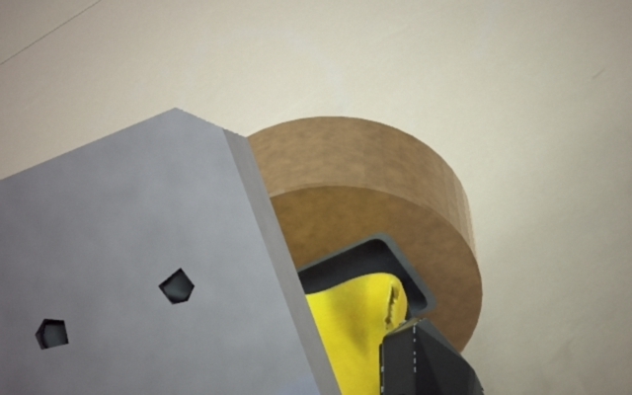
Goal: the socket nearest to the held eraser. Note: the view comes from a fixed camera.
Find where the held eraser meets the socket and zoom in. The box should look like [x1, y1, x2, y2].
[190, 55, 530, 395]
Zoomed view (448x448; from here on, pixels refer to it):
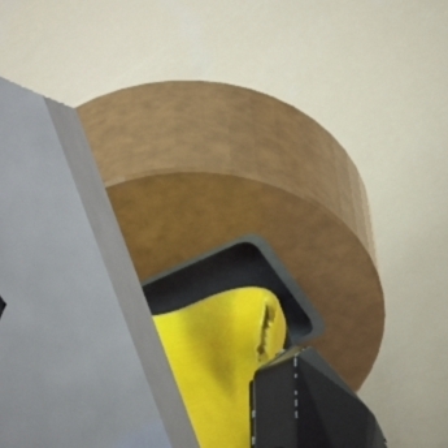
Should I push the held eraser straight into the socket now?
Not yet. Swing the held eraser's rear end 3° to the far side, pivoting on its leading end. Roll it 12° counterclockwise, as seen from its rear end. Then guide it straight in.
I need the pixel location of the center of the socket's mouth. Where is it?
[186, 328]
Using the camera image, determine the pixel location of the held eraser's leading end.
[187, 350]
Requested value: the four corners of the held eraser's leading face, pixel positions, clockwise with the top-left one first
[80, 326], [258, 276], [293, 374], [119, 422]
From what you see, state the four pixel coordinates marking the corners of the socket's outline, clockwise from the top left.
[54, 325], [252, 236], [317, 330], [123, 414]
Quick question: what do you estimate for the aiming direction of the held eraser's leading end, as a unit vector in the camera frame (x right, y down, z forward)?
[-0.06, -0.56, 0.82]
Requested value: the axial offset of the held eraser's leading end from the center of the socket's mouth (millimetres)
6 mm
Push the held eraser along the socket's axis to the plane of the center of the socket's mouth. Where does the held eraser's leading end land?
[186, 327]
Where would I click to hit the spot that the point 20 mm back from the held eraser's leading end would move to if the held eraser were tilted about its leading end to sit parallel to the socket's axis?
[192, 430]
